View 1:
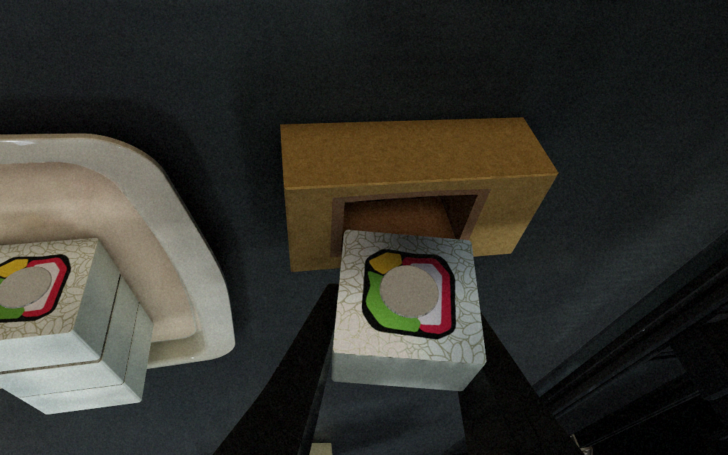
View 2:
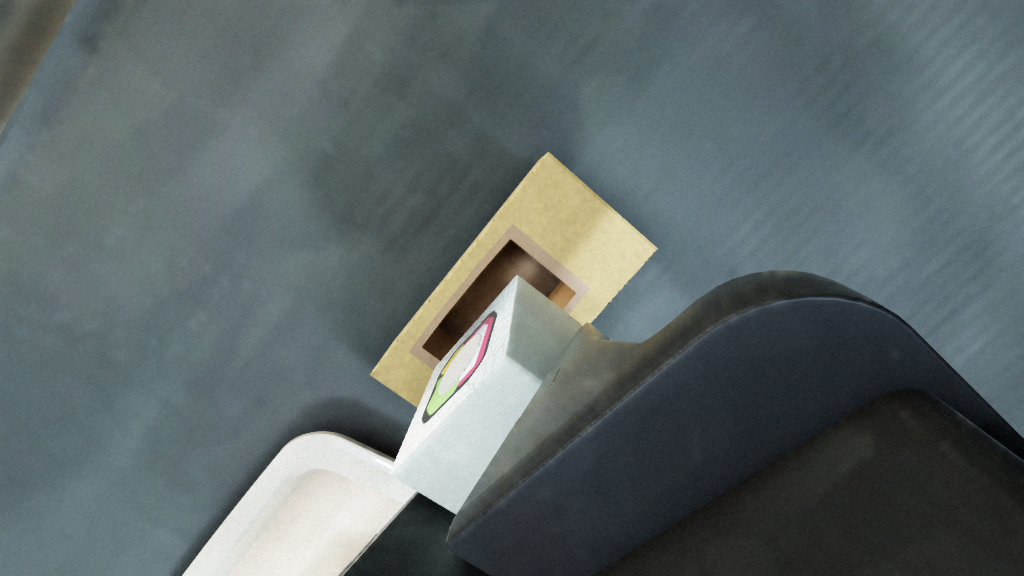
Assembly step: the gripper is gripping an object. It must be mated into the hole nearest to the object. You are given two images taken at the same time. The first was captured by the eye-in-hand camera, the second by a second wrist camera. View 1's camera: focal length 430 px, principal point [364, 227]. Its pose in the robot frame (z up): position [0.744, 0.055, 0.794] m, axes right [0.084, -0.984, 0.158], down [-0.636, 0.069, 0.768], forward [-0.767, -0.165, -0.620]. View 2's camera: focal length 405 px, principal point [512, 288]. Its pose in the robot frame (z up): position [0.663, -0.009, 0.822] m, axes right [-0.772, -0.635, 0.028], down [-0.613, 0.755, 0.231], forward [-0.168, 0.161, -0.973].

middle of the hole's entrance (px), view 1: [406, 224]

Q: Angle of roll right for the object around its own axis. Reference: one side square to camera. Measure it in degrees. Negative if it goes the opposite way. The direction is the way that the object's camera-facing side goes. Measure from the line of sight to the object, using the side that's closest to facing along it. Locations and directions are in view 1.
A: 9
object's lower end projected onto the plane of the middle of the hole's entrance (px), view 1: [397, 233]
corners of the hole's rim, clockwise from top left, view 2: [509, 237], [577, 293], [488, 395], [420, 346]
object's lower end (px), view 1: [403, 254]

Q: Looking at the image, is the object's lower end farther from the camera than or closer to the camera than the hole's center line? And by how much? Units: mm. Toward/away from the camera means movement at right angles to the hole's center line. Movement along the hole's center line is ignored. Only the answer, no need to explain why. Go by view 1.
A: 3.4 mm farther
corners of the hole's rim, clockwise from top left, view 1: [344, 201], [478, 193], [457, 244], [340, 253]
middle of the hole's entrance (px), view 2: [498, 320]
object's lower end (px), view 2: [505, 346]
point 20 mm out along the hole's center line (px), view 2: [497, 346]

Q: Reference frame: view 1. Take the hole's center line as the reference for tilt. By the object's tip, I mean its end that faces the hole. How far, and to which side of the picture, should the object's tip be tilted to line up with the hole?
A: 12° to the left
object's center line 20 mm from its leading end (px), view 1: [403, 313]
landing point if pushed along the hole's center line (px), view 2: [504, 335]
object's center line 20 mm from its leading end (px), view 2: [497, 393]
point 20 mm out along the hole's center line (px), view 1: [421, 277]
